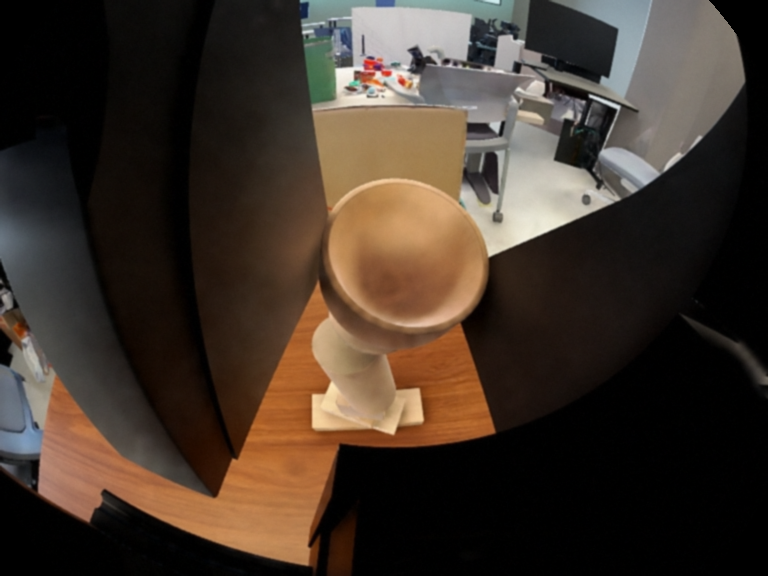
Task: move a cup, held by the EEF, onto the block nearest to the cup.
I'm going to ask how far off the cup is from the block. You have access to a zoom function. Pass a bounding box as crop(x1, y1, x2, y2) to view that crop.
crop(160, 60, 500, 400)
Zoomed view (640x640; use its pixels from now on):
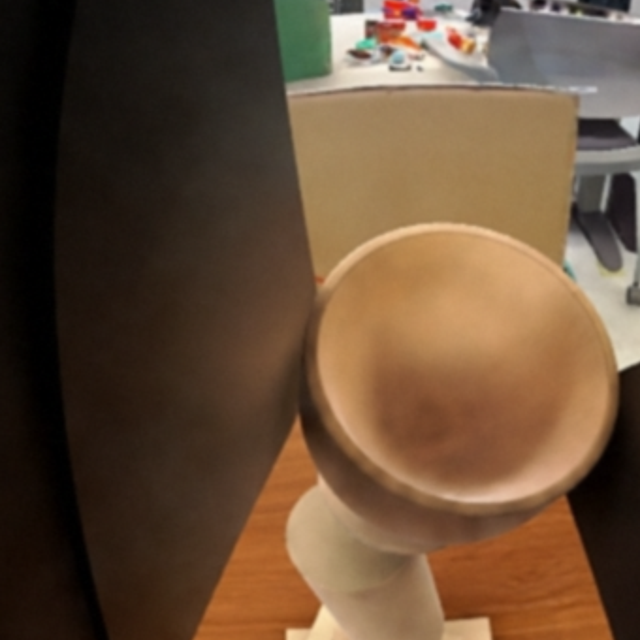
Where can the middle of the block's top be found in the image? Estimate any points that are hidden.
(350, 529)
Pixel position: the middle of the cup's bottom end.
(406, 466)
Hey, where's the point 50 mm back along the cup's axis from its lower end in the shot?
(460, 374)
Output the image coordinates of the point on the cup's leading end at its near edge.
(414, 555)
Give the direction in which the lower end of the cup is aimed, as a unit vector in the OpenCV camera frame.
[-0.19, 0.33, 0.92]
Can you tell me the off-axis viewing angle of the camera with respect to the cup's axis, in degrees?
18°
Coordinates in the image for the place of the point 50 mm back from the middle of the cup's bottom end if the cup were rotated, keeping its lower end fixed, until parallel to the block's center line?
(402, 298)
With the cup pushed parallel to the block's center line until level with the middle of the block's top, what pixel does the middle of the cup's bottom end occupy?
(406, 491)
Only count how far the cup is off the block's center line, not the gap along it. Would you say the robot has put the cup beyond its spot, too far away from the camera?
Yes
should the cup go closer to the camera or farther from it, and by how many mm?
closer to the camera, 8.7 mm
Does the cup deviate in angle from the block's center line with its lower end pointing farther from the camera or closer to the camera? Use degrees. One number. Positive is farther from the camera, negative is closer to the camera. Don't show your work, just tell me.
18
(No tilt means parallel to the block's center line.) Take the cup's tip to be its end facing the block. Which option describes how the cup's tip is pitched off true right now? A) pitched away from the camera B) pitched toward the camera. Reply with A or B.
A
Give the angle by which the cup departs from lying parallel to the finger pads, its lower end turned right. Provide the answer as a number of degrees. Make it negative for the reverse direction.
0
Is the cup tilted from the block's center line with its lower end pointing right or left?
left
